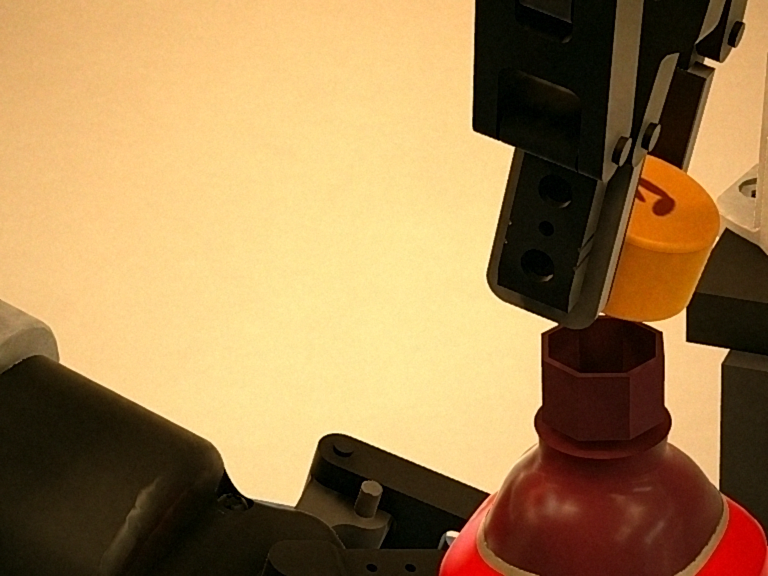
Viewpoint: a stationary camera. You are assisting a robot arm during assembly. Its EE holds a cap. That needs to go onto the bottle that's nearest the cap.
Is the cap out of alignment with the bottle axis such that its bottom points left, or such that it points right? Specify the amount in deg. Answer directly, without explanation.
Left, 20 degrees
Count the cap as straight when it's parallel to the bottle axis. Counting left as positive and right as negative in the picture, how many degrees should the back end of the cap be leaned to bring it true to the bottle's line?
20°
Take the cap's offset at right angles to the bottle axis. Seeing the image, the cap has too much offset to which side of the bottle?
The right
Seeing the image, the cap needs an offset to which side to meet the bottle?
The left
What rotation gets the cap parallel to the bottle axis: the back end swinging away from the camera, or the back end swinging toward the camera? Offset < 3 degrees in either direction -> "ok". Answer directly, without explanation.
Away
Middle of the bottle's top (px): (602, 345)
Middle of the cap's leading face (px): (613, 270)
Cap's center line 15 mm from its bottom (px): (641, 207)
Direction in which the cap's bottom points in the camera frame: [-0.29, 0.76, 0.58]
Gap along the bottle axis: 17 mm
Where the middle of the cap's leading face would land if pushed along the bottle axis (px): (614, 348)
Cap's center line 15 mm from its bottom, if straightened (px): (613, 199)
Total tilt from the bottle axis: 21 degrees
